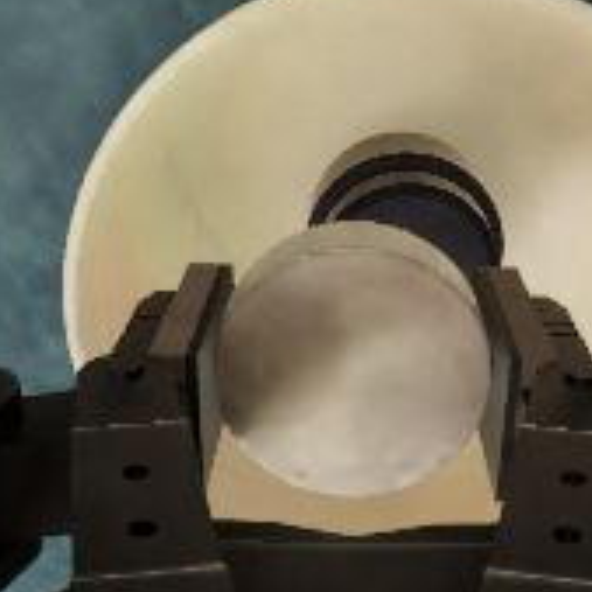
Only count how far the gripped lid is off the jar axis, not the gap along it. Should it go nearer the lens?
No

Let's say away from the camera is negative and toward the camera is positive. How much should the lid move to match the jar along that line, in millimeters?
-3 mm

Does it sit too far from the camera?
No.

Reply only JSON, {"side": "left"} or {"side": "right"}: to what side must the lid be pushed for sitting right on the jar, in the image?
{"side": "right"}

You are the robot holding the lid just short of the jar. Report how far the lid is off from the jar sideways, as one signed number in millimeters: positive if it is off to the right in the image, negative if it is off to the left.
-10 mm
